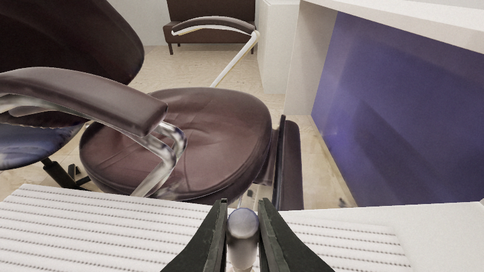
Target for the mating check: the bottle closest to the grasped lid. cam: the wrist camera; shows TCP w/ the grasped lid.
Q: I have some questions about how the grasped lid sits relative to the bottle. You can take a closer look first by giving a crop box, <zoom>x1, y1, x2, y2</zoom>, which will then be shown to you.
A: <zoom>210, 172, 310, 272</zoom>
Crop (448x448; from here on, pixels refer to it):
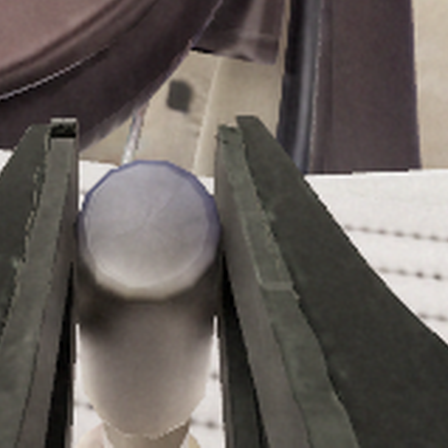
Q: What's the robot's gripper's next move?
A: Swing the grasped lid's rear end 3° to the far side, pivoting on its lower end. Then slide it straight on.
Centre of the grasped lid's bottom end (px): (145, 366)
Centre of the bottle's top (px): (146, 411)
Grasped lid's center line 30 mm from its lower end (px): (147, 261)
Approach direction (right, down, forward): [0.00, 0.78, 0.62]
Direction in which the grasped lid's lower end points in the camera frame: [-0.01, 0.75, 0.66]
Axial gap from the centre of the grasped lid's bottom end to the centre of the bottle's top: 14.0 mm
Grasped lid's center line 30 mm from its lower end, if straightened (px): (145, 244)
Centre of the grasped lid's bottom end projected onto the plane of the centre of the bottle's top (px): (145, 409)
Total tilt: 3°
